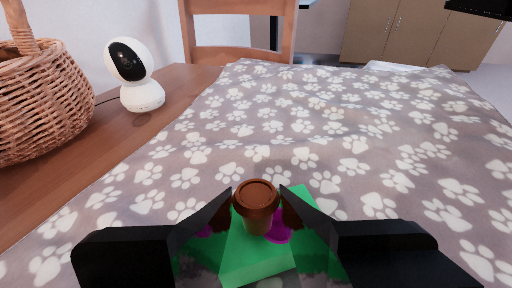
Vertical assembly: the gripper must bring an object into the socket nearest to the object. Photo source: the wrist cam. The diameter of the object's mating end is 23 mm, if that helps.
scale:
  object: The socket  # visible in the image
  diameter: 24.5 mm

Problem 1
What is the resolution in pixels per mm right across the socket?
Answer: 1.4

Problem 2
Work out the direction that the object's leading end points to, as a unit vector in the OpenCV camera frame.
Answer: [0.05, 0.84, 0.55]

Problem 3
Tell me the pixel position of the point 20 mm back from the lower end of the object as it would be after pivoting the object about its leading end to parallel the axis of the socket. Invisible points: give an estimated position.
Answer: (256, 207)

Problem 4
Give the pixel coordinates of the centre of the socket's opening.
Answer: (278, 224)

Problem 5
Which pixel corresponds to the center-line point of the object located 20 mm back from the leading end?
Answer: (256, 205)

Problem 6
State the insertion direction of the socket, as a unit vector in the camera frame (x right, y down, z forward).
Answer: [0.04, 0.78, 0.63]

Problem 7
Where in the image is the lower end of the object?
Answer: (257, 224)

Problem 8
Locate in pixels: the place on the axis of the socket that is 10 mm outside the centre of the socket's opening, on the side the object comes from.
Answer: (279, 216)

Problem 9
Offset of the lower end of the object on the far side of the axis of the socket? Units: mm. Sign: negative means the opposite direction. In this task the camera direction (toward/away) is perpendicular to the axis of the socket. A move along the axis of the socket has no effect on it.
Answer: -2

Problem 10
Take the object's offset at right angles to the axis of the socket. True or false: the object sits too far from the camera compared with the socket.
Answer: False

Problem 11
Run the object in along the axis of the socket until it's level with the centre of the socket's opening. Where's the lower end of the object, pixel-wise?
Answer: (258, 226)

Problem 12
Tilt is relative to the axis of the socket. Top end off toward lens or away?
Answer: away

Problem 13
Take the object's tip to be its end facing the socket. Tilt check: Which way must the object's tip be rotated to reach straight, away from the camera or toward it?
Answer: The tip must be rotated 5.7° away from the camera.
